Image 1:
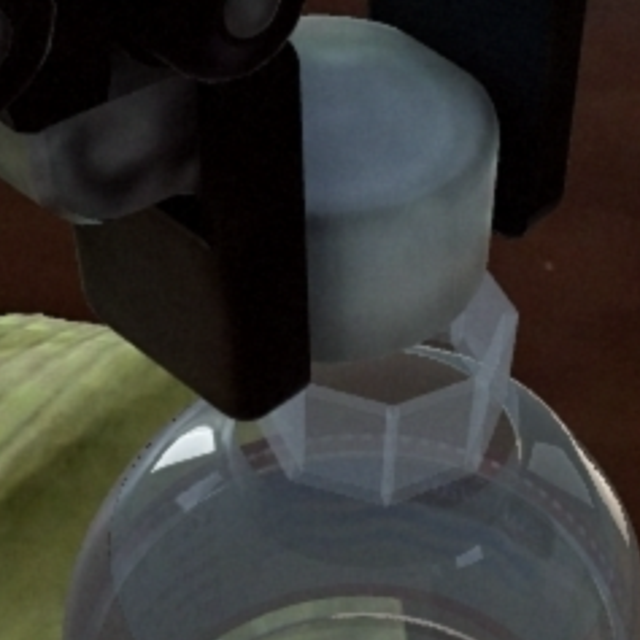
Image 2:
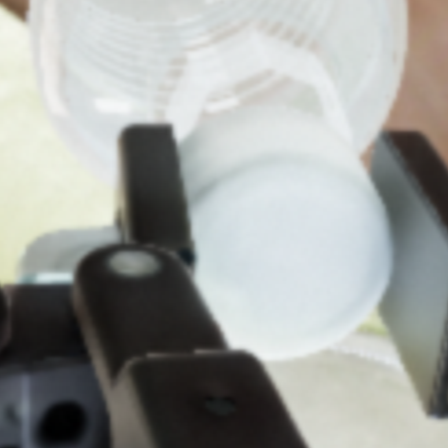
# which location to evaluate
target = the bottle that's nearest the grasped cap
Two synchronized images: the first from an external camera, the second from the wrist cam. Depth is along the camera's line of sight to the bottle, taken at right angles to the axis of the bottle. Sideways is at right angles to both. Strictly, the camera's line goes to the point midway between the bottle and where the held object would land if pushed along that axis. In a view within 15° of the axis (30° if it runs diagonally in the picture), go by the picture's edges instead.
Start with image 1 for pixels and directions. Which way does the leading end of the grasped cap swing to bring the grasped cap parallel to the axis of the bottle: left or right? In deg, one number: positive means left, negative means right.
0.0

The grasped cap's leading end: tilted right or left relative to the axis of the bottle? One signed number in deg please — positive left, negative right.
0.0

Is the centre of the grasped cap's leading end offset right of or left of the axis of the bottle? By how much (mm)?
left, 5.6 mm

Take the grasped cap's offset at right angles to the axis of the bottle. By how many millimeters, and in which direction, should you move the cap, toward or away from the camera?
6.2 mm toward the camera

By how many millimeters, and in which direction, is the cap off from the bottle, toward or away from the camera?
6.2 mm away from the camera
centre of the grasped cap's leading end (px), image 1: [327, 246]
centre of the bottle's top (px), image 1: [385, 316]
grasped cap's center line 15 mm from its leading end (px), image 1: [330, 123]
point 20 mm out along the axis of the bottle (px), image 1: [396, 154]
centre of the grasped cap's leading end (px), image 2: [258, 206]
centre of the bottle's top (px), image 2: [265, 143]
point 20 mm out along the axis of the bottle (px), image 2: [292, 203]
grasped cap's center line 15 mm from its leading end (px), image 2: [277, 256]
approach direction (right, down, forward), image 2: [-0.05, -0.36, 0.93]
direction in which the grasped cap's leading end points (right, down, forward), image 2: [-0.04, -0.36, 0.93]
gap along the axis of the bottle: 2.8 mm
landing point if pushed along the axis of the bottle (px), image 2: [255, 198]
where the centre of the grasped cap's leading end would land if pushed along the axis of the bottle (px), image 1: [326, 267]

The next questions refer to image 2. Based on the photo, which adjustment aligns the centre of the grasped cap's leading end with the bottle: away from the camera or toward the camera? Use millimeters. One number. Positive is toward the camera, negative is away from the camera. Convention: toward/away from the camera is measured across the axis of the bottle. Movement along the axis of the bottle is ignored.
+7.3

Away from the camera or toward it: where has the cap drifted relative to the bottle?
Away from it
